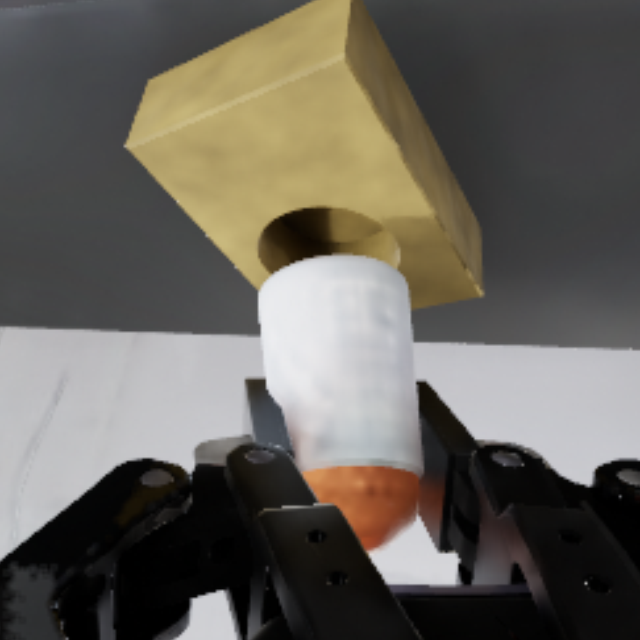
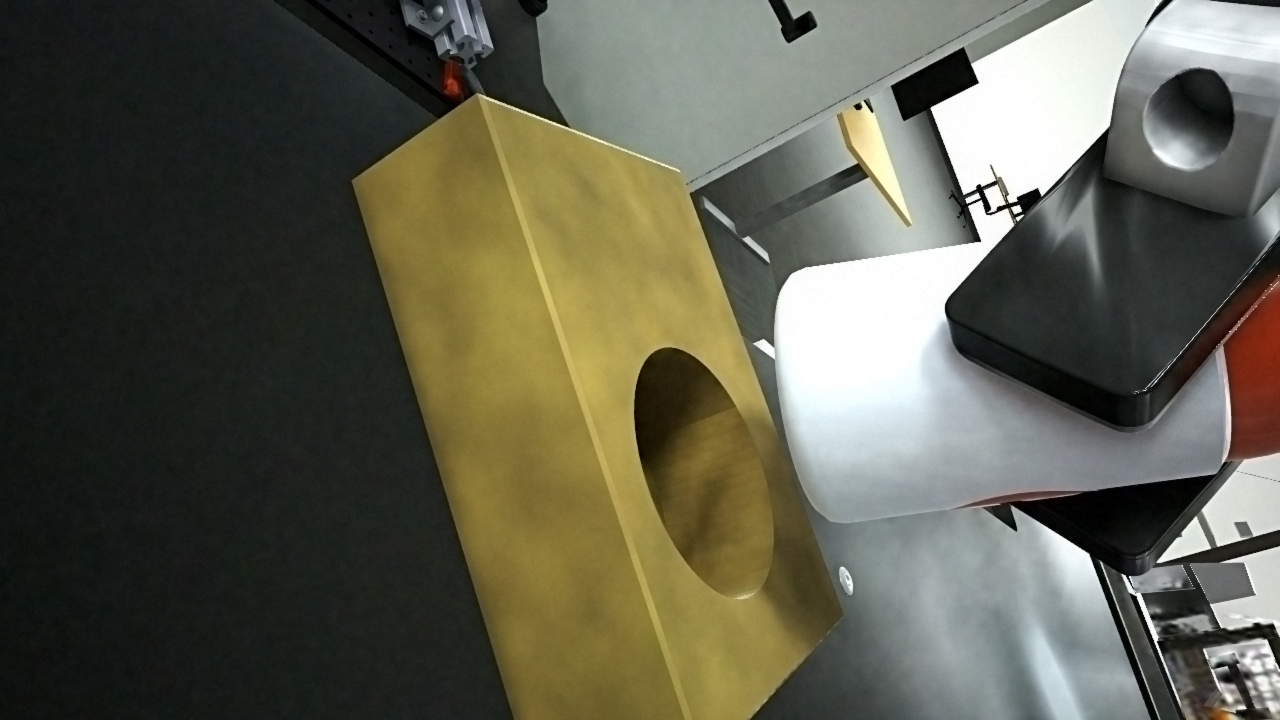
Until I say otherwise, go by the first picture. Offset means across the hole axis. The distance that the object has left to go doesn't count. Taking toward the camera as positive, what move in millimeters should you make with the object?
-7 mm

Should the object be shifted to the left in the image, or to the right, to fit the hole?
It should be shifted to the left.

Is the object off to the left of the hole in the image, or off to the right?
It's off to the right.

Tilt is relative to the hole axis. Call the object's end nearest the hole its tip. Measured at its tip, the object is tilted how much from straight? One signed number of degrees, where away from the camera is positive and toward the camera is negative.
-8°

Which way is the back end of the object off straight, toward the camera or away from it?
Away from the camera, by 8°.

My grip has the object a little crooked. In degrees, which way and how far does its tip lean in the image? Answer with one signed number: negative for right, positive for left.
10°

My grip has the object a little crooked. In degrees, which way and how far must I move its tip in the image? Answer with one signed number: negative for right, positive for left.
-10°

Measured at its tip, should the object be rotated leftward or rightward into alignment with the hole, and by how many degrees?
Rightward, 10°
